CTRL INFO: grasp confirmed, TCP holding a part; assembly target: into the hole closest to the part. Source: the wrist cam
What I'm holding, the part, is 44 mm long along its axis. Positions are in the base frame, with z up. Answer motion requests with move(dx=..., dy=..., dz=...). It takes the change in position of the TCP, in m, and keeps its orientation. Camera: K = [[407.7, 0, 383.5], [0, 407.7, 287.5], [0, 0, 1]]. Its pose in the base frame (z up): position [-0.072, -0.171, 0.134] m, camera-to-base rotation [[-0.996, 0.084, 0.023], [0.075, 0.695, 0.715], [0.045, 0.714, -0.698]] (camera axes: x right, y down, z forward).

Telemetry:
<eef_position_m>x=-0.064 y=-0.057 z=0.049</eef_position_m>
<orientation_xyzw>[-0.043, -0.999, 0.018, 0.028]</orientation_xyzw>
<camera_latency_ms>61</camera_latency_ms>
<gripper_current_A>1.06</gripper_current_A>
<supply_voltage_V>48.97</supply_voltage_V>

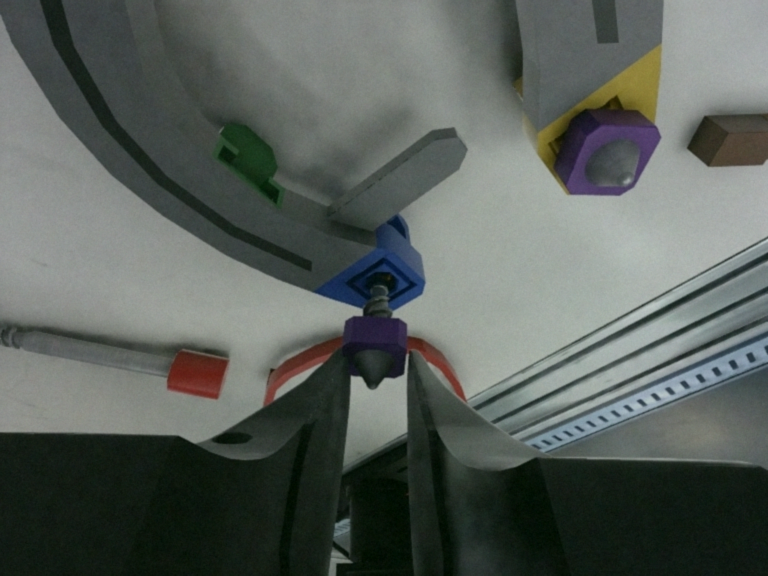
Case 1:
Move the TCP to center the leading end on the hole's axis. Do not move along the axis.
move(dx=-0.001, dy=0.000, dz=0.000)
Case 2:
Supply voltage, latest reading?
48.97 V
